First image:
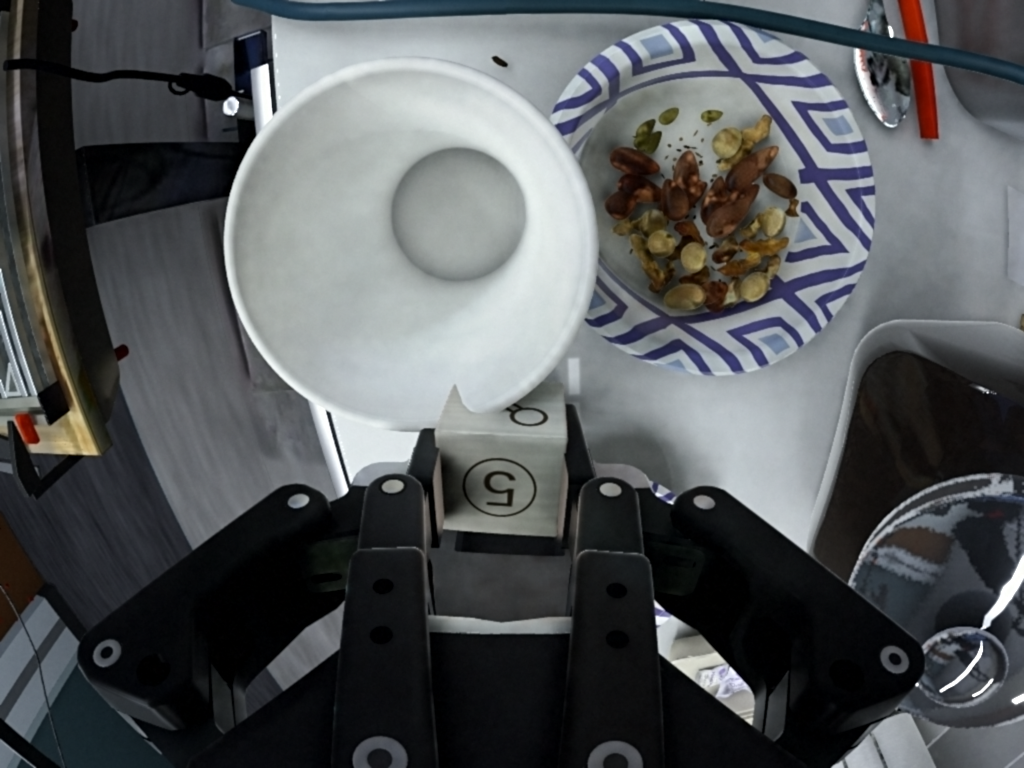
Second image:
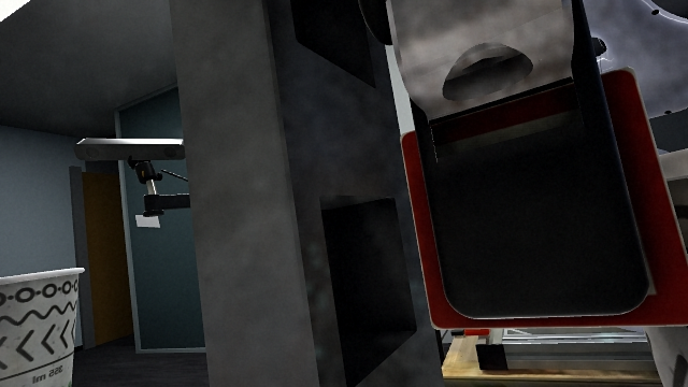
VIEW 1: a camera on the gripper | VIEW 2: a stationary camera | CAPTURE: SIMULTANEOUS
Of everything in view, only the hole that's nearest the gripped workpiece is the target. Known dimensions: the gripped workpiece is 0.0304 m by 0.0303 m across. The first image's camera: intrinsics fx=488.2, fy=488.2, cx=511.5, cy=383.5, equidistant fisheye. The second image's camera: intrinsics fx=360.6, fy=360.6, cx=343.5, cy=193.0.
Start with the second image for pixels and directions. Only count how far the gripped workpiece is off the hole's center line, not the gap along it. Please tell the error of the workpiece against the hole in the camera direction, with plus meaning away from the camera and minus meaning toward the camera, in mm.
+2 mm
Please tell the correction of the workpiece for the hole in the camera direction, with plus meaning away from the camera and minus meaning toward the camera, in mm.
-2 mm
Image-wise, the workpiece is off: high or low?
High
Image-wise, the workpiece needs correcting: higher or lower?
Lower
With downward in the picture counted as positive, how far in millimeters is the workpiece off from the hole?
-7 mm
